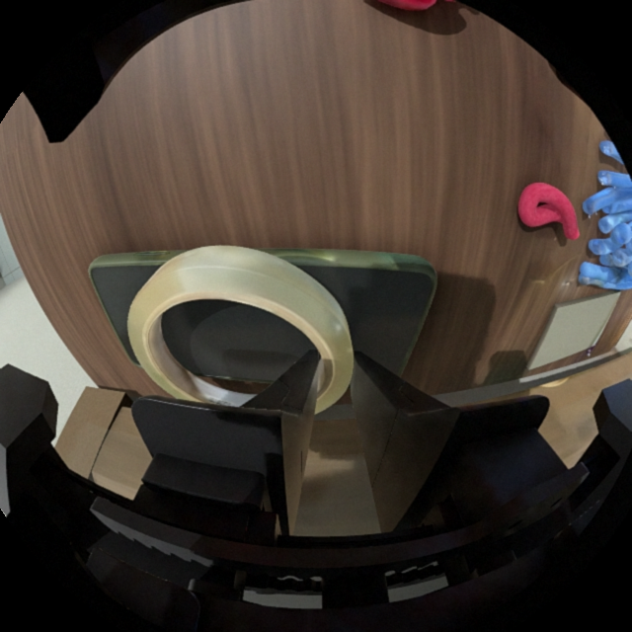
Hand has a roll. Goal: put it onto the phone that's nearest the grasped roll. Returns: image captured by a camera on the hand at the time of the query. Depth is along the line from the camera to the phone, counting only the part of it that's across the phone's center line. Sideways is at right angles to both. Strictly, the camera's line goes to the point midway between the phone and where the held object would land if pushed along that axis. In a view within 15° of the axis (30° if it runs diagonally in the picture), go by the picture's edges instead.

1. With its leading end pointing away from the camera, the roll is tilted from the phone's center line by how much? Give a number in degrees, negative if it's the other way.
-1
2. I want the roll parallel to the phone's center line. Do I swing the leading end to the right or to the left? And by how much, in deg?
Right, 1 degree
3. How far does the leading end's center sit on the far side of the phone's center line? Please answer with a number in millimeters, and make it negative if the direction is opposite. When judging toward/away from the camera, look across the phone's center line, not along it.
6
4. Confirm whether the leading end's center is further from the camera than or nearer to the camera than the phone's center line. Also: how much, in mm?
Further, 6 mm
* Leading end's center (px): (236, 347)
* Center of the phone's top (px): (241, 334)
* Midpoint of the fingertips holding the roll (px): (331, 361)
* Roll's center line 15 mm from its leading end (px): (229, 372)
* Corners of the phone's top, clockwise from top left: (83, 264), (444, 269), (397, 389), (134, 369)
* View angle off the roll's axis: 49 degrees
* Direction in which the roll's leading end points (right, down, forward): [0.00, -0.63, 0.78]
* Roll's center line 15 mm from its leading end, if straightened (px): (229, 372)
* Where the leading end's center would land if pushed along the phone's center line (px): (238, 343)
